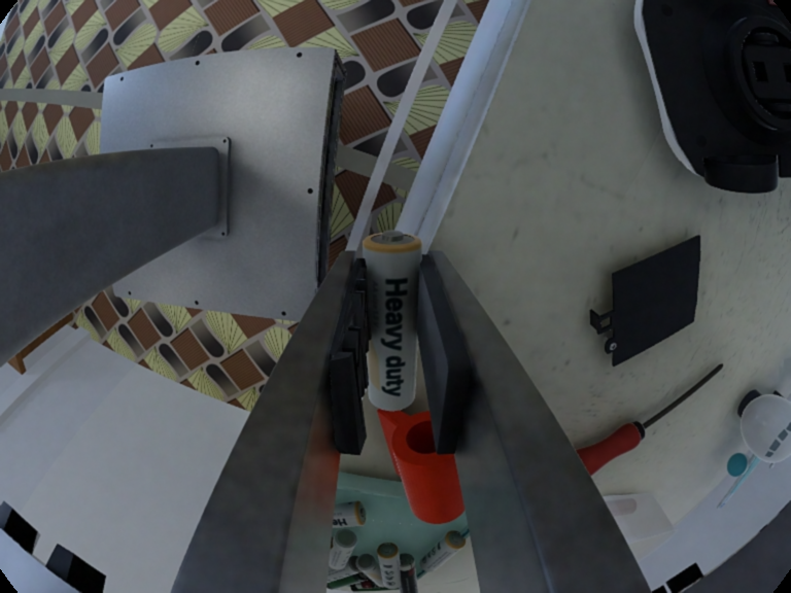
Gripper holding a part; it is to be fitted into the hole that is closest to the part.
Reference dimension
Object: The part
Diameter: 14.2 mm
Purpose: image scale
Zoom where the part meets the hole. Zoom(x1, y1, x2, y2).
zoom(230, 180, 560, 510)
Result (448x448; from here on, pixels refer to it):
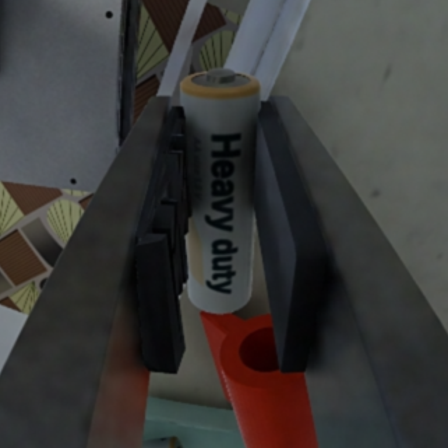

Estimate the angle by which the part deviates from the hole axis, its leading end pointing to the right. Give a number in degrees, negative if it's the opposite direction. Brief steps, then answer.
Leading end at [219, 294]
50 mm back along its center line: [220, 73]
If it were straight, that would be at [169, 77]
The difference has a component of 51.4 px to the right
At about 5.72 px/mm, that's 51.4 / 5.72 = 9.0 mm
Its back end leans asin(9.0 / 50) = 10° that way, so its leading end points to the left
Final answer: -10

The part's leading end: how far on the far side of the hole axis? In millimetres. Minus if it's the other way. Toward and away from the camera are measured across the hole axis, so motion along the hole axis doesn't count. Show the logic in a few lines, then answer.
Leading end at [219, 294], hole at [268, 348]
Gap along the axis ≈ 22.5 mm
Pushed straight in, it lands at [235, 357]
Its miss has a component of 1.9 px nearer to the camera
Scale that way ≈ 2.85 px/mm
Offset = 1.9 / 2.85 = 0.7 mm
Final answer: -0.7

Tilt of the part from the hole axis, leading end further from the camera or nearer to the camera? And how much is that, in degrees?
2° further
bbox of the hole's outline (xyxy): [238, 326, 299, 372]
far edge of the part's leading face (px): [216, 274]
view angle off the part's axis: 48°
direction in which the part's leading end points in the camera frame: [-0.01, 0.91, 0.42]
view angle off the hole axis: 41°
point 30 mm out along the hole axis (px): [253, 259]
